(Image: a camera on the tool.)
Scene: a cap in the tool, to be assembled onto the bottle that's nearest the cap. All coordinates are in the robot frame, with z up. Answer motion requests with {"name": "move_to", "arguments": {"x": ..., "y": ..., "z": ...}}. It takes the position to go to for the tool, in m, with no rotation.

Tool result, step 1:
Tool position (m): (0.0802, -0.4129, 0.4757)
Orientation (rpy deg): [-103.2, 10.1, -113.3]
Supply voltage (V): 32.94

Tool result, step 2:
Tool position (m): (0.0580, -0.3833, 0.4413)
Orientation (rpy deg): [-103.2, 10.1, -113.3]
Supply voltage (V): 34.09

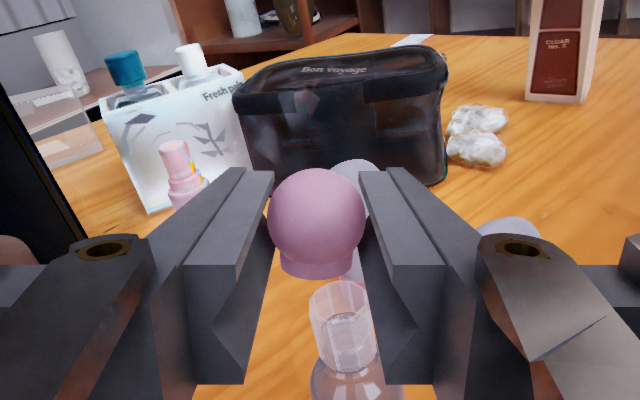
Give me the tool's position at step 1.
(0.0802, -0.4129, 0.4757)
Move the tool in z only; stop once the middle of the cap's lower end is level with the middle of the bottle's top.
{"name": "move_to", "arguments": {"x": 0.0580, "y": -0.3833, "z": 0.4250}}
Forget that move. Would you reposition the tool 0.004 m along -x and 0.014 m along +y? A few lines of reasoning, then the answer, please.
Now at (0.0580, -0.3833, 0.4413)
Move by (-0.0040, 0.0140, 0.0000)
x: 0.0580 - 0.0040 = 0.0540
y: -0.3833 + 0.0140 = -0.3693
z: 0.4413 + 0.0000 = 0.4413
Answer: {"name": "move_to", "arguments": {"x": 0.0540, "y": -0.3693, "z": 0.4413}}
